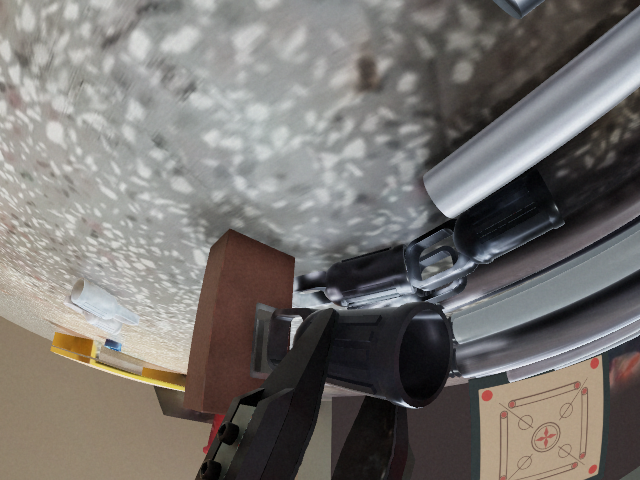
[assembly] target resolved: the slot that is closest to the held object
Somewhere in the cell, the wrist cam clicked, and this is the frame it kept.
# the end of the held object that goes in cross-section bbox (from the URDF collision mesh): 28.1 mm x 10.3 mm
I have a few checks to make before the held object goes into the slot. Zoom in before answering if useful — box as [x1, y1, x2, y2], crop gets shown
[140, 150, 430, 440]
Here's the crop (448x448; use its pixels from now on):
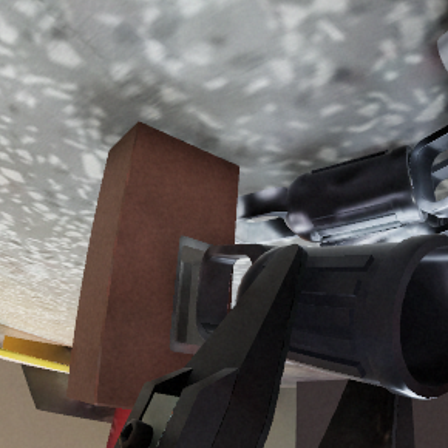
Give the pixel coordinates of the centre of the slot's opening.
[196, 296]
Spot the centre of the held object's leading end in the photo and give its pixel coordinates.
[210, 292]
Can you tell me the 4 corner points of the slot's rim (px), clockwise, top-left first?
[182, 244], [217, 255], [211, 347], [173, 341]
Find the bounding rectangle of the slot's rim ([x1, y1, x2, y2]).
[173, 244, 217, 347]
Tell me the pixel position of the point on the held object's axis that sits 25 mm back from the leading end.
[256, 300]
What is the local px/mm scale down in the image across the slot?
3.1
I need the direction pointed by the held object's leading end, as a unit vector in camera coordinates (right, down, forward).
[-0.59, 0.20, 0.78]
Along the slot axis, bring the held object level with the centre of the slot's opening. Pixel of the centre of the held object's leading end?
[197, 295]
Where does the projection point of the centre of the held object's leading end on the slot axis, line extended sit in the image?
[209, 292]
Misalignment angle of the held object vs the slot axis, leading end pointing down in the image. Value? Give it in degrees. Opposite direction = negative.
-12
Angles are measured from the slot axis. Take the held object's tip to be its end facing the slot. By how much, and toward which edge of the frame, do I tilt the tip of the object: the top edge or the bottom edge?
12° toward the bottom edge
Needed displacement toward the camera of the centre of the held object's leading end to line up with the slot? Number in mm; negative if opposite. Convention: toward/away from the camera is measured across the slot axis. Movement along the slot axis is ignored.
0.4
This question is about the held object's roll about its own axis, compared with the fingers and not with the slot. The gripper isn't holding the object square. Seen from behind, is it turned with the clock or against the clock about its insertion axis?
It's turned against the clock.
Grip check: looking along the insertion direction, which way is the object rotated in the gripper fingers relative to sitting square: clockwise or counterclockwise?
Counterclockwise
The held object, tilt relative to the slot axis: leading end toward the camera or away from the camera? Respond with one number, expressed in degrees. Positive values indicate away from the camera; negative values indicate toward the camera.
10
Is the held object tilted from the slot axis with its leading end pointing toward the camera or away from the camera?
away
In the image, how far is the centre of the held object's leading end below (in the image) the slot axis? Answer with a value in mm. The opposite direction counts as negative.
-0.2
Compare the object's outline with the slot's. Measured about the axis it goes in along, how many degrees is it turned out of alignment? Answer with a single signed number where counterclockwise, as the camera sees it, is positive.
+7 degrees
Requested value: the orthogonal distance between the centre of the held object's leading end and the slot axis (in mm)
0.5
